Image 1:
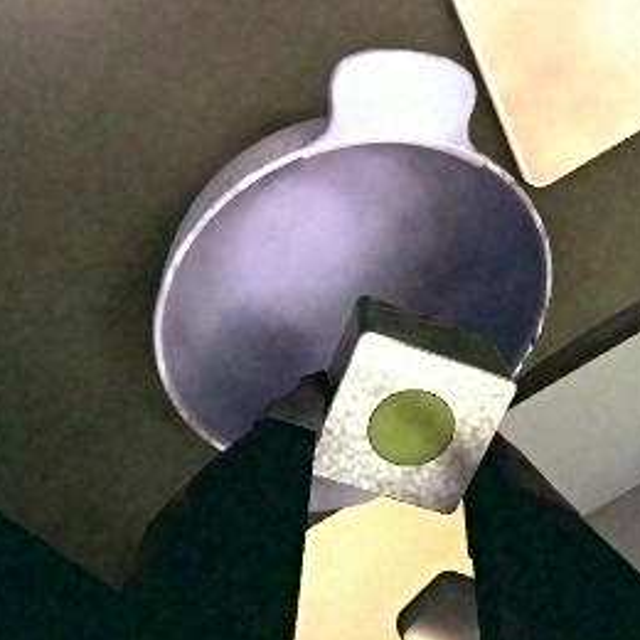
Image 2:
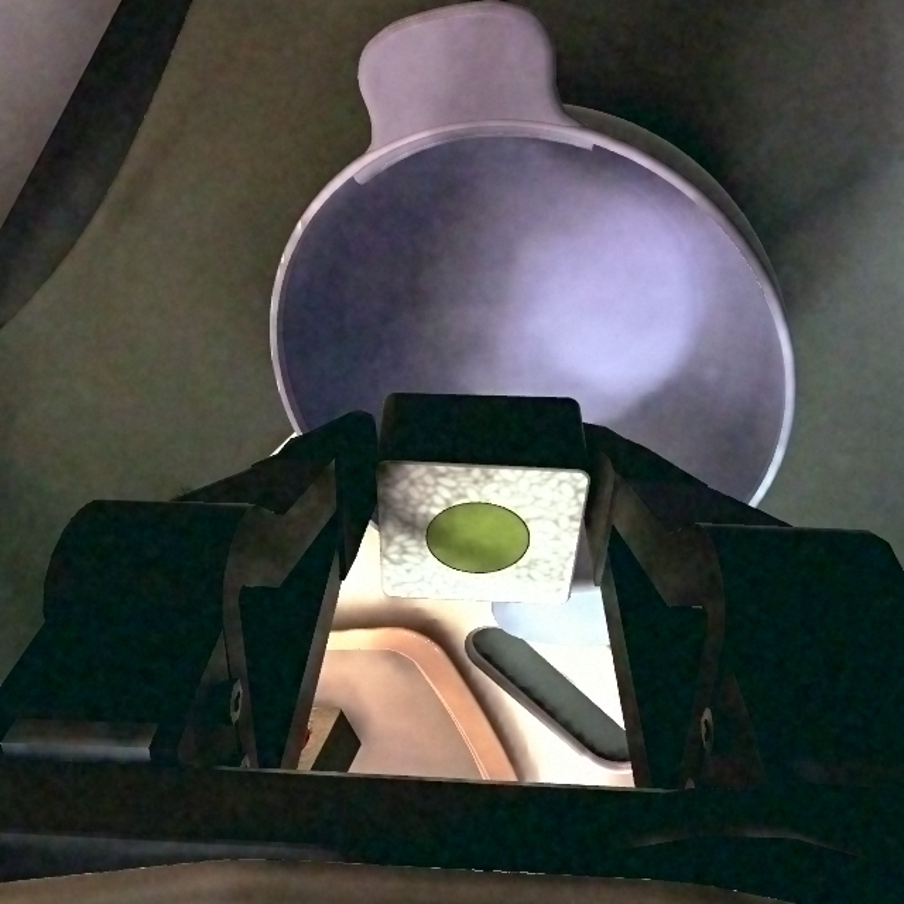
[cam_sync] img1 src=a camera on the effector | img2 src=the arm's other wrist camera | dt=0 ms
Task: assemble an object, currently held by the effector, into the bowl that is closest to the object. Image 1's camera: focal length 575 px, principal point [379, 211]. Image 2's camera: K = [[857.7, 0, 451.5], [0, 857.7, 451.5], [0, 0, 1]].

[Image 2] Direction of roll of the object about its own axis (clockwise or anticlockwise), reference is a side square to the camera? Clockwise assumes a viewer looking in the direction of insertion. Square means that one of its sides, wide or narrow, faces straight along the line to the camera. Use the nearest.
Clockwise
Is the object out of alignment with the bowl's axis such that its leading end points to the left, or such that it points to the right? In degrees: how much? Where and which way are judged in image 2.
Left, 16°
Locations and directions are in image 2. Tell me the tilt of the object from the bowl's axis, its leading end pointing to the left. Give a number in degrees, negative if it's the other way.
+16
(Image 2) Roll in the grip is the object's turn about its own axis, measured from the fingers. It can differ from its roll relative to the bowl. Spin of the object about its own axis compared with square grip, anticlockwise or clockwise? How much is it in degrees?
Clockwise, 1°
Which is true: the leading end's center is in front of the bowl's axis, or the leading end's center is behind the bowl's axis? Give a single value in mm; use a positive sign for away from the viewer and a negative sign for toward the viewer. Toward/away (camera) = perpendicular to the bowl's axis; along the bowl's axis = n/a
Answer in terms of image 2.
+3
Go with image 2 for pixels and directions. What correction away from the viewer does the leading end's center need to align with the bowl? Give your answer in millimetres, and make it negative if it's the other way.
-3
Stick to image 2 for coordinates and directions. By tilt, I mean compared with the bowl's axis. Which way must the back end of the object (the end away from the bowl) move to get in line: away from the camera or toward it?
Toward it
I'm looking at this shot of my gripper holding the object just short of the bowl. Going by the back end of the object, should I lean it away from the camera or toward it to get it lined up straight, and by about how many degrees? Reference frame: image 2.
Toward the camera, 2°
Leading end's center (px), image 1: [399, 377]
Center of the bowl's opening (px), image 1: [369, 328]
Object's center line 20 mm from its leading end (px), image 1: [410, 425]
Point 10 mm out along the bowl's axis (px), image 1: [378, 350]
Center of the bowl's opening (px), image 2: [511, 394]
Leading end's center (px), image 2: [480, 462]
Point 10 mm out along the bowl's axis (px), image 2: [501, 417]
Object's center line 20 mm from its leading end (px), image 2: [478, 534]
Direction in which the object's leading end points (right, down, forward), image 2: [0.04, -0.66, 0.75]
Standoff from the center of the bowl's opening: 24 mm
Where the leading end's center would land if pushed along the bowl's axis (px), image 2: [508, 403]
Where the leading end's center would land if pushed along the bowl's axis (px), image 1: [374, 322]
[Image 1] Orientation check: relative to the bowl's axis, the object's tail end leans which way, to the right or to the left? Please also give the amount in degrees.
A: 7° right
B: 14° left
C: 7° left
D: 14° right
C
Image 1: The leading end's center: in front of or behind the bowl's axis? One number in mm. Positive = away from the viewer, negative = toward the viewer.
-1
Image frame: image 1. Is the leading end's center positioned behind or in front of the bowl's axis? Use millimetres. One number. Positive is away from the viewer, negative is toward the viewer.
-1
